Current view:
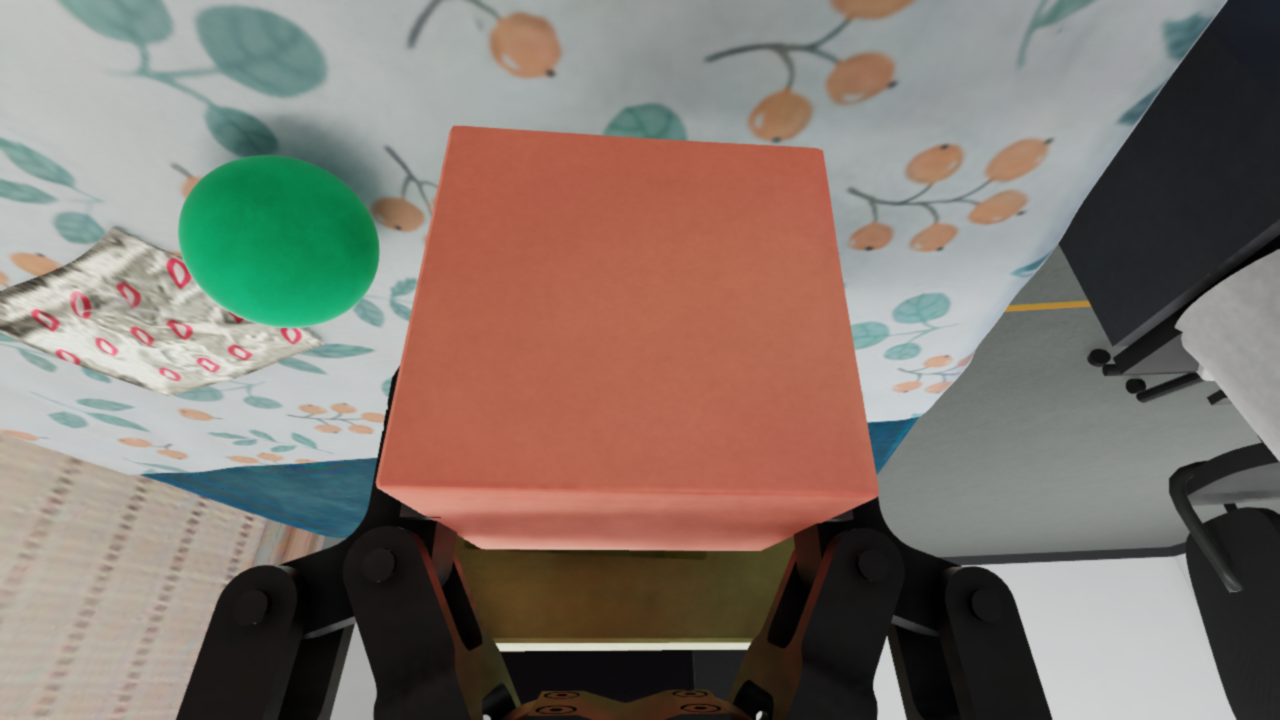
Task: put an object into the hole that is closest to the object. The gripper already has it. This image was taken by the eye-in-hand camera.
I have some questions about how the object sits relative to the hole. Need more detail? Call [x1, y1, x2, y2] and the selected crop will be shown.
[340, 160, 900, 720]
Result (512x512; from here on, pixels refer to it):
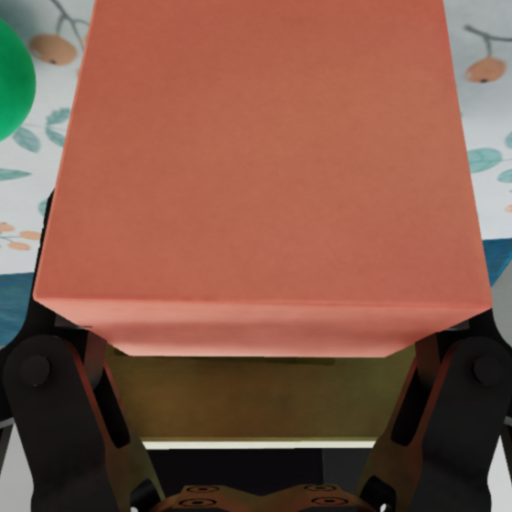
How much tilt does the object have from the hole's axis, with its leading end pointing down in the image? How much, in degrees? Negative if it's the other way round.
-5
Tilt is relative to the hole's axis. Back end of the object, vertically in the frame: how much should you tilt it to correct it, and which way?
5°, up
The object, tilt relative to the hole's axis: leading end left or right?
right
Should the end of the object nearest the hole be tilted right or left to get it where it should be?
left
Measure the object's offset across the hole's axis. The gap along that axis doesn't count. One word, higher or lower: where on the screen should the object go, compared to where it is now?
higher
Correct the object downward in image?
No
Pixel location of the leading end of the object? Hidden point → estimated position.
[260, 239]
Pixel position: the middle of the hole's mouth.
[234, 258]
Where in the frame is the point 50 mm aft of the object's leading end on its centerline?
[272, 162]
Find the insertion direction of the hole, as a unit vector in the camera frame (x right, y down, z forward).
[-0.35, 0.47, 0.81]
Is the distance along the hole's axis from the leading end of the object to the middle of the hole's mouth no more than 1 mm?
no
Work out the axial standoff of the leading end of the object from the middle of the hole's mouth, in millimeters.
26.8 mm
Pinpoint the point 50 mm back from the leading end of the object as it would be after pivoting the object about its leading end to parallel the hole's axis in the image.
[334, 152]
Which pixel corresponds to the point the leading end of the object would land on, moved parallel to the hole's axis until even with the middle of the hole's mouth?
[235, 269]
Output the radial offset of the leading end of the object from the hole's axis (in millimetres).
3.8 mm
